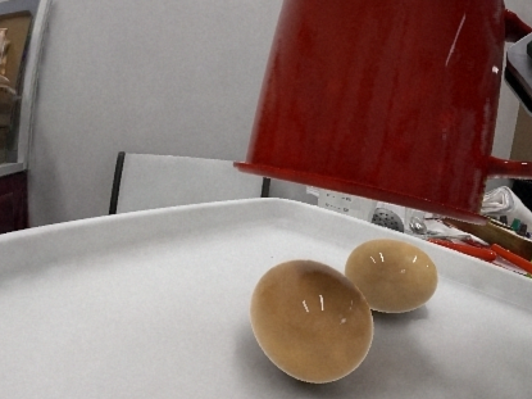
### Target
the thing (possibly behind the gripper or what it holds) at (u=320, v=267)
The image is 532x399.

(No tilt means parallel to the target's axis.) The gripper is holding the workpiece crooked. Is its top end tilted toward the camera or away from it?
away

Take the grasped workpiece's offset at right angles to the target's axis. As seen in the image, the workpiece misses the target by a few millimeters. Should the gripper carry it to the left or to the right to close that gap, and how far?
To the left, 10 mm
